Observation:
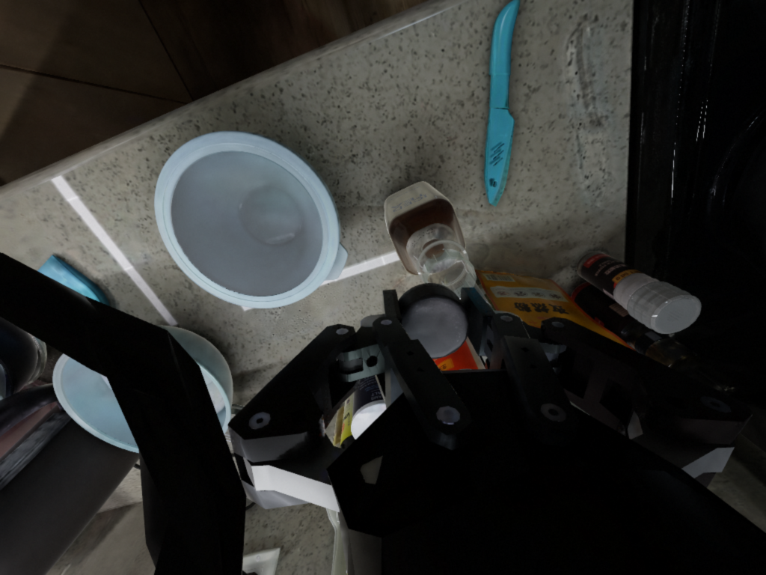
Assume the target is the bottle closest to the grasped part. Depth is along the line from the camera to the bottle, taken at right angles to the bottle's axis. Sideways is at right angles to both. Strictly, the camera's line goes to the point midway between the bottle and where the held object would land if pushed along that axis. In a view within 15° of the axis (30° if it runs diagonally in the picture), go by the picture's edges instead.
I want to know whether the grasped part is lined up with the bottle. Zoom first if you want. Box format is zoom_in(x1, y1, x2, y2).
zoom_in(340, 190, 540, 390)
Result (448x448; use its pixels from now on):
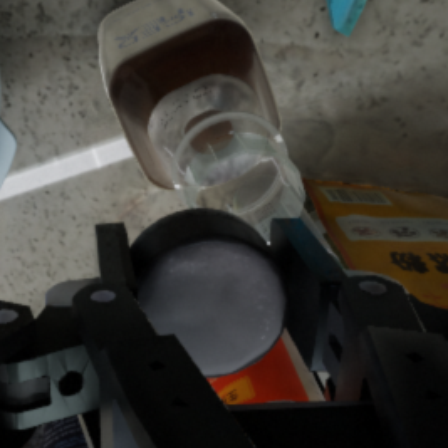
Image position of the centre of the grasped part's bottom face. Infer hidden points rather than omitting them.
(196, 278)
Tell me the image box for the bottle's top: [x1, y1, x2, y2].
[189, 149, 305, 253]
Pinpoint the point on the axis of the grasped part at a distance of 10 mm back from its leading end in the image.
(203, 296)
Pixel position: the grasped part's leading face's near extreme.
(166, 213)
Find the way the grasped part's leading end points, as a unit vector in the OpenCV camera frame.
[-0.03, -0.35, 0.94]
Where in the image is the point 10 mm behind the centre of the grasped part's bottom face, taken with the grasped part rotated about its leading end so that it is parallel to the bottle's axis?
(203, 300)
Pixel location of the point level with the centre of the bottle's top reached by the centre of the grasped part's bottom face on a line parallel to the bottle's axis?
(179, 224)
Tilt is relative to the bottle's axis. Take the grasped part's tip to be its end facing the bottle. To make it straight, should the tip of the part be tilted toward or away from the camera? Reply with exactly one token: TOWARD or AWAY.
TOWARD
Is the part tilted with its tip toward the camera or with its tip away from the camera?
It's tilted 5° with its tip away from the camera.
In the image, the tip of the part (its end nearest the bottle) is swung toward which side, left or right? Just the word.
left
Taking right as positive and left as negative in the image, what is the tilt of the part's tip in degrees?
-2°
